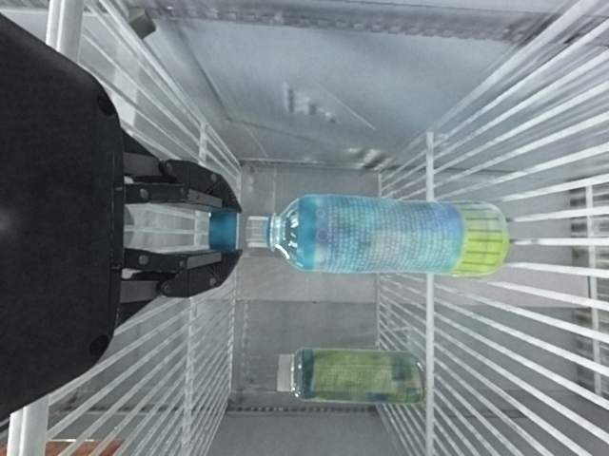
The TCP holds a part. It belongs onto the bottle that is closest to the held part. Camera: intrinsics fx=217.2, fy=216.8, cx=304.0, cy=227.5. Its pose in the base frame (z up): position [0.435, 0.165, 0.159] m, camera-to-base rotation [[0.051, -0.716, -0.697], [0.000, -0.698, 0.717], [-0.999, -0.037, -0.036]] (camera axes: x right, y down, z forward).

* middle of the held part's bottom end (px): [236, 231]
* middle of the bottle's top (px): [249, 231]
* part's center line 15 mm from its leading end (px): [217, 230]
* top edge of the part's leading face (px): [236, 211]
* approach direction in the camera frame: [1.00, 0.04, 0.04]
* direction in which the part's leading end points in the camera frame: [0.95, 0.02, 0.32]
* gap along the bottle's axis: 9.7 mm
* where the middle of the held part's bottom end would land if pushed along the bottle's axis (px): [248, 231]

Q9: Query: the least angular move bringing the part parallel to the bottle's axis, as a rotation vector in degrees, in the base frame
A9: [-13, -11, 0]

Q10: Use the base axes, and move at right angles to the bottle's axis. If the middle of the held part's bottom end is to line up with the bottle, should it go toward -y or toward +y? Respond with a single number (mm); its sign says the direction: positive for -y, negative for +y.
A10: -2.3

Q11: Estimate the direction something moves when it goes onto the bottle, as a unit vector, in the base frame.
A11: [0.00, 0.00, -1.00]

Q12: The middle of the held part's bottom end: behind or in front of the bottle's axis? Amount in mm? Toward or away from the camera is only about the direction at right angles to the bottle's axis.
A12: Unclear from this view: somewhere between 14.0 mm in front and 2.0 mm behind. I'd look again from closer, or from another side.

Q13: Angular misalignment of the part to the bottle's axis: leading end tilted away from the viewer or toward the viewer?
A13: away

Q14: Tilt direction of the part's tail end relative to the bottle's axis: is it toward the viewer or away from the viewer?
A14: toward
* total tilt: 17°
